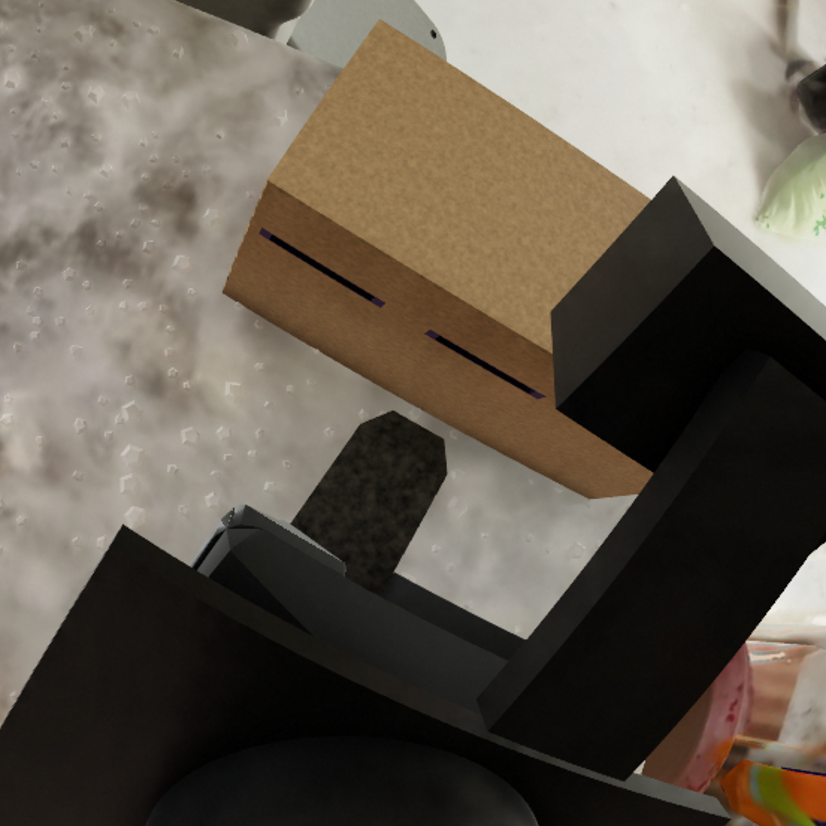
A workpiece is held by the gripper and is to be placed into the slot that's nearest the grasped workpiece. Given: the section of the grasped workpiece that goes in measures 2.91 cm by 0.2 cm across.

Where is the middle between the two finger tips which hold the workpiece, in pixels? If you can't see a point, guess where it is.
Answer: [326, 567]

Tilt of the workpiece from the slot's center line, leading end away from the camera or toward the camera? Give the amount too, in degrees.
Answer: 0 degrees

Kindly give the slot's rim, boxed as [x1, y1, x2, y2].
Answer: [434, 335, 535, 393]

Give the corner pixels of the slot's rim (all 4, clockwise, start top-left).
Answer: [434, 339], [439, 335], [535, 391], [529, 393]

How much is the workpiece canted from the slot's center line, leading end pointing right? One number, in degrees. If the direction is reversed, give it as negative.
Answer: 6

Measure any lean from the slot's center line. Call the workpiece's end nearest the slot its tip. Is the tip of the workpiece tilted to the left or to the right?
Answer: The tip is tilted to the right.

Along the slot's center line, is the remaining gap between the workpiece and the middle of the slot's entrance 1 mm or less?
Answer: No

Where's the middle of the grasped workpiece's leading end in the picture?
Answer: [418, 425]

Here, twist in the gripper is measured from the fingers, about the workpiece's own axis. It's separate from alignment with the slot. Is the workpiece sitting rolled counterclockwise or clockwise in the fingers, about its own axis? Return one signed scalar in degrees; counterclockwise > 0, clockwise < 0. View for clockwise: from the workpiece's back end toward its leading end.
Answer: 22

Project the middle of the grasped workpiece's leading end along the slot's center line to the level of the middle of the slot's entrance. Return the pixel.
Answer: [447, 362]

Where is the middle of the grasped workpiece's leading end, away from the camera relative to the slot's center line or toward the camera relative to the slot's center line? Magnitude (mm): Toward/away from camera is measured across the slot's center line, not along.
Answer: Away, 10.0 mm

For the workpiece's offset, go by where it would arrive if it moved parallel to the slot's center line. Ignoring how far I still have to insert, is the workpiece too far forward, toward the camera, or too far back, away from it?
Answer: It's too far back.

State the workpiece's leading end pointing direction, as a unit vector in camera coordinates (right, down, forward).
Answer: [0.48, -0.73, 0.48]

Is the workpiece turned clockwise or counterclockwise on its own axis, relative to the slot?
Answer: Counterclockwise

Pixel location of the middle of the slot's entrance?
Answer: [485, 365]
